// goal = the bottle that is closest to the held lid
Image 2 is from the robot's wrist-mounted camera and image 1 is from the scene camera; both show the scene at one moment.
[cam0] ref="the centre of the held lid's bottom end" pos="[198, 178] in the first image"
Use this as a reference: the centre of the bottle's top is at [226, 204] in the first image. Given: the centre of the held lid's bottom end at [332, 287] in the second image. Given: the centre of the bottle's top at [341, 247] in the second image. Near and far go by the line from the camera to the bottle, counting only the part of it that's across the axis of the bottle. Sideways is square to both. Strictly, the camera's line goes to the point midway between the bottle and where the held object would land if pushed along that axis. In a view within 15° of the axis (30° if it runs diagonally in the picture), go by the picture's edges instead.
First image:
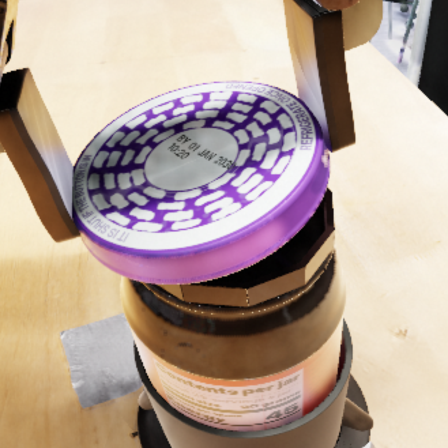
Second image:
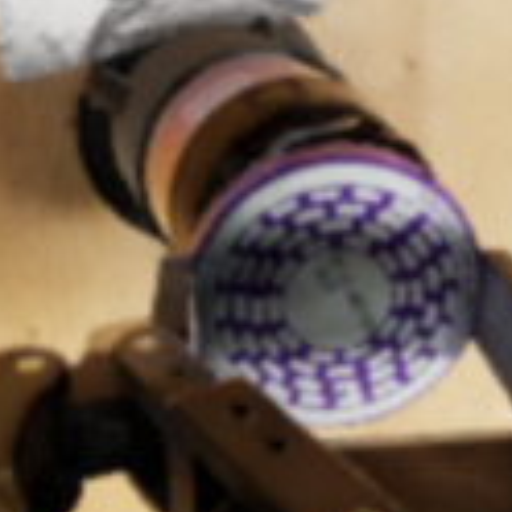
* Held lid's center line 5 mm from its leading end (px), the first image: [193, 163]
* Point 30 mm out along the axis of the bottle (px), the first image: [221, 111]
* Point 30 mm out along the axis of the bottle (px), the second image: [396, 302]
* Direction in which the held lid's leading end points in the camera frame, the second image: [-0.02, -0.41, 0.91]
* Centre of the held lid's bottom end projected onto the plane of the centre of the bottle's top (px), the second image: [312, 264]
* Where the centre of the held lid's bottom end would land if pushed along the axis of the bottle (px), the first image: [203, 217]

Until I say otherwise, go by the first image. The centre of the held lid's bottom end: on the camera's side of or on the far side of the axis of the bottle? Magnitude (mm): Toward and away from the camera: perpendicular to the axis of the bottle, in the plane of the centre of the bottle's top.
Camera's side, 4.5 mm

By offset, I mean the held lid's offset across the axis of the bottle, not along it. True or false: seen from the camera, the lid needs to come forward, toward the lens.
False

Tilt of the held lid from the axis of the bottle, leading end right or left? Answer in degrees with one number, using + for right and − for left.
+12

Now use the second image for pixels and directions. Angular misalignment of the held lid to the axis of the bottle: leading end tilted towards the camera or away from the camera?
Away

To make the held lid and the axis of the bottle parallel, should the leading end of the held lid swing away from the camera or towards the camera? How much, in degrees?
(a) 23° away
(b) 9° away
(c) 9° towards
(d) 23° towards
c
